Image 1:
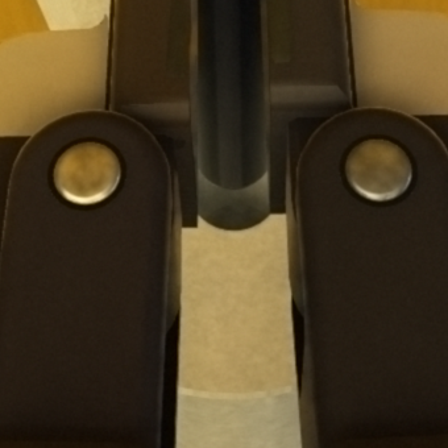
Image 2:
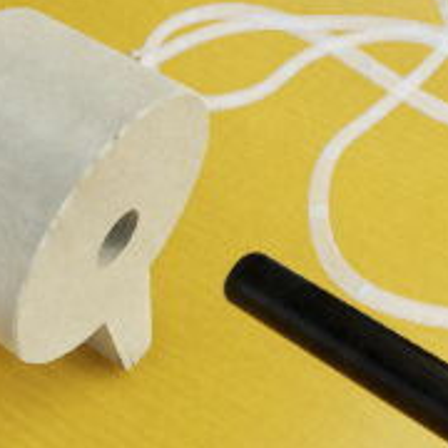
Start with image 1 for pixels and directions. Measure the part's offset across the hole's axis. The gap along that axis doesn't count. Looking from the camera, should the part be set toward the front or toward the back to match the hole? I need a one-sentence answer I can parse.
It should be set toward the back.
